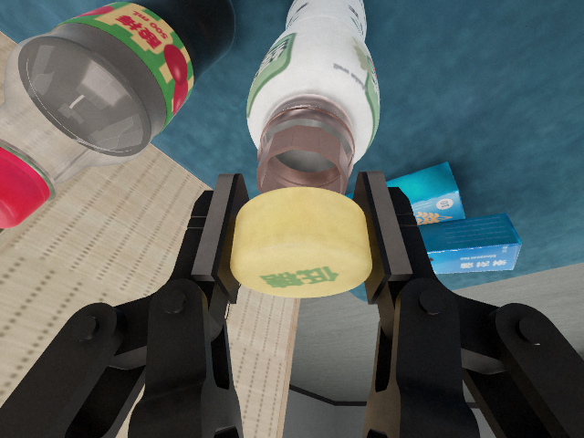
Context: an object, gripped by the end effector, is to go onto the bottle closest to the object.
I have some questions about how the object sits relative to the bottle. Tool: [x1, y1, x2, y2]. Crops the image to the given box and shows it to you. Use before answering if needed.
[140, 60, 410, 330]
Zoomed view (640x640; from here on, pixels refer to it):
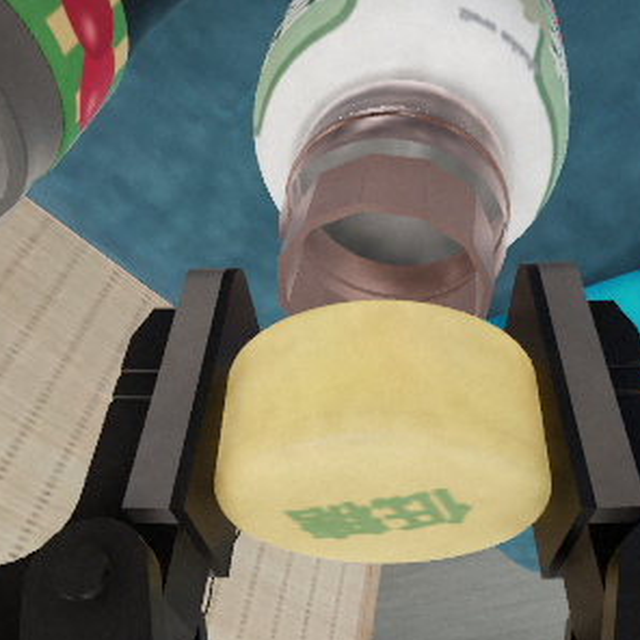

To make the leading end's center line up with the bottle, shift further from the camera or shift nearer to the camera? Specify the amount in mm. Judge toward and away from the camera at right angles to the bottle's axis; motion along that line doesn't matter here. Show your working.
Leading end at (381, 396), bottle at (382, 296)
Gap along the axis ≈ 21.9 mm
Pushed straight on, it lands at (396, 288)
Its miss has a component of 9.8 px nearer to the camera
Scale that way ≈ 4.79 px/mm
Offset = 9.8 / 4.79 = 2.0 mm
Answer: further, 2.0 mm

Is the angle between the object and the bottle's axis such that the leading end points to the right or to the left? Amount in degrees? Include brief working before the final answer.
Leading end at (381, 396)
10 mm back along its center line: (381, 463)
If it were straight, that would be at (372, 457)
The difference has a component of 10.1 px to the right
At about 8.0 px/mm, that's 10.1 / 8.0 = 1.3 mm
Its rear end leans asin(1.3 / 10) = 7° that way, so its leading end points to the left
Answer: left, 7°

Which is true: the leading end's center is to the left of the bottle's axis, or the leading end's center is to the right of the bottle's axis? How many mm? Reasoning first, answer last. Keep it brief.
Leading end at (381, 396), bottle at (382, 296)
Gap along the axis ≈ 21.9 mm
Pushed straight on, it lands at (396, 288)
Its miss has a component of 12.6 px to the right
Scale that way ≈ 6.34 px/mm
Offset = 12.6 / 6.34 = 2.0 mm
Answer: right, 2.0 mm

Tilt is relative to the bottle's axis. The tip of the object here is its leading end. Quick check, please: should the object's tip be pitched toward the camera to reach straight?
No

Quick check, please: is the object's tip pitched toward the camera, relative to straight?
Yes

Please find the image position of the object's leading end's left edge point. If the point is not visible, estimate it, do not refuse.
(229, 389)

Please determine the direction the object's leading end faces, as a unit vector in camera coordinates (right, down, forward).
[0.01, -0.83, 0.55]

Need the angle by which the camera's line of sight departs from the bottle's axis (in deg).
42°
